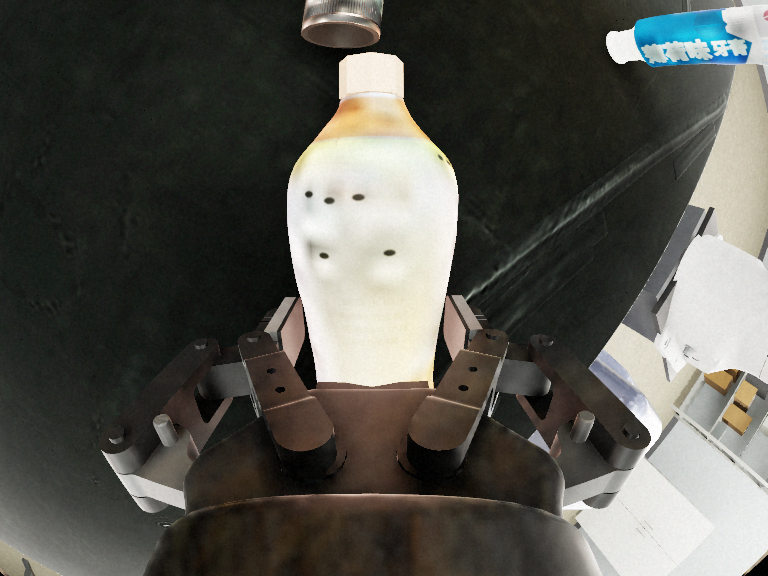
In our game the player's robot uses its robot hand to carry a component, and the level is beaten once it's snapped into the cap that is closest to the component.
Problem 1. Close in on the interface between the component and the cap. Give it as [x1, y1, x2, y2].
[250, 0, 550, 300]
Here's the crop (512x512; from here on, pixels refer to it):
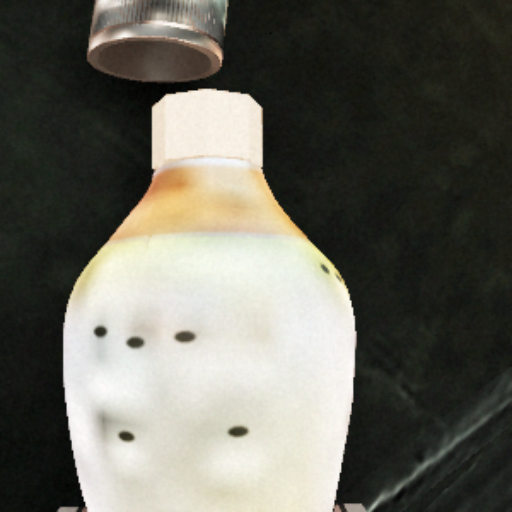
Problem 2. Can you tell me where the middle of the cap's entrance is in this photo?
(154, 61)
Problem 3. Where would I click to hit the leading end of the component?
(206, 105)
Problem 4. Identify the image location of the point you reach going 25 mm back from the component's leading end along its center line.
(207, 206)
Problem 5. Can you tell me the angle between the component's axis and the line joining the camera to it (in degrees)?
72
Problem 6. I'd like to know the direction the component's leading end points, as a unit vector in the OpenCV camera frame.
[0.00, -0.94, -0.35]
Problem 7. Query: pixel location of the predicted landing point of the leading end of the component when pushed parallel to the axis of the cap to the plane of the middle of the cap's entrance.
(210, 66)
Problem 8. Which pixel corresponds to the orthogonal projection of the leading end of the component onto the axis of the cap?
(150, 100)
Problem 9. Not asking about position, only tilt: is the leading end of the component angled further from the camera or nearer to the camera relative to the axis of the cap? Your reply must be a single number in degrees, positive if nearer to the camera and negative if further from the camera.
-1
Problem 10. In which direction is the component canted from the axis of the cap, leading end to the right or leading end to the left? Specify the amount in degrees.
5° left
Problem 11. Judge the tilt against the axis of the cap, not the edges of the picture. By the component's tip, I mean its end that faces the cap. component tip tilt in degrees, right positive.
-5
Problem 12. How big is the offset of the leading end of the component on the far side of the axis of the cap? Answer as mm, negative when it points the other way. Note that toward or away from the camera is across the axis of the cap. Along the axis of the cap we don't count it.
1.2
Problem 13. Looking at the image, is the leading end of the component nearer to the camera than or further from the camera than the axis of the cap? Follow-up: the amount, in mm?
1.2 mm further
